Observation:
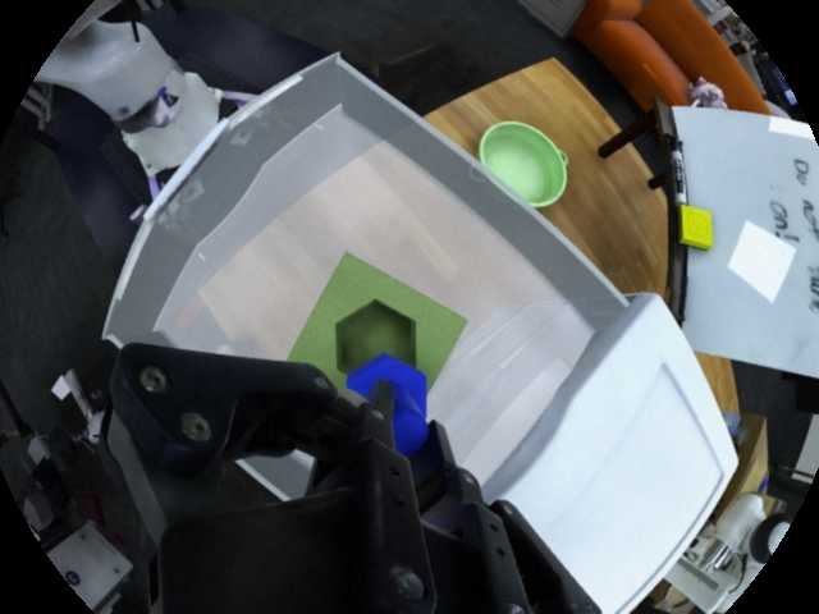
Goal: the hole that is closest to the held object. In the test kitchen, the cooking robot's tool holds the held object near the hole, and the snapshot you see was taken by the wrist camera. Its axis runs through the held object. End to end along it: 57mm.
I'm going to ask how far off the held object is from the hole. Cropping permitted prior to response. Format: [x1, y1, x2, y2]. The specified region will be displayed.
[230, 240, 530, 540]
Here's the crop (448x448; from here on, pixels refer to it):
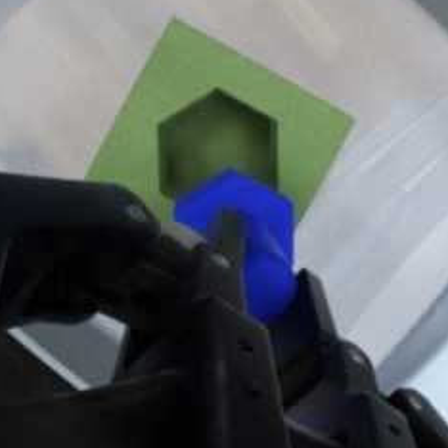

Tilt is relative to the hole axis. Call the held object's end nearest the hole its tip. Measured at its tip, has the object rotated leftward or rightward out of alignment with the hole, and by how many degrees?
Leftward, 5.6°

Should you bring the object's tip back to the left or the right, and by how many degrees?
The right, 5.6°

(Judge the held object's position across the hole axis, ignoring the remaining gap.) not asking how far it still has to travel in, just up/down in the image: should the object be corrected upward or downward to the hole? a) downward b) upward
b

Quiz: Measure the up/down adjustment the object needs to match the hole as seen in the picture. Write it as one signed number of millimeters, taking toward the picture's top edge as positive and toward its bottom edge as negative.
+27.9 mm

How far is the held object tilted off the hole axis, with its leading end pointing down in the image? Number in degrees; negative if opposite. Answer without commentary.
-3.3
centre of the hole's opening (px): (218, 157)
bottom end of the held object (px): (231, 229)
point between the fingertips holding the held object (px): (253, 266)
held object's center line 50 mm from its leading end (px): (254, 282)
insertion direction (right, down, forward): [-0.11, 0.03, 0.99]
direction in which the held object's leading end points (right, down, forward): [-0.20, -0.03, 0.98]

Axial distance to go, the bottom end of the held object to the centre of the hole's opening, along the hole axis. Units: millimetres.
Hard to tell from nearly end-on: probably 0 to 10 mm. A look from the side would help.
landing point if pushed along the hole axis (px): (231, 226)
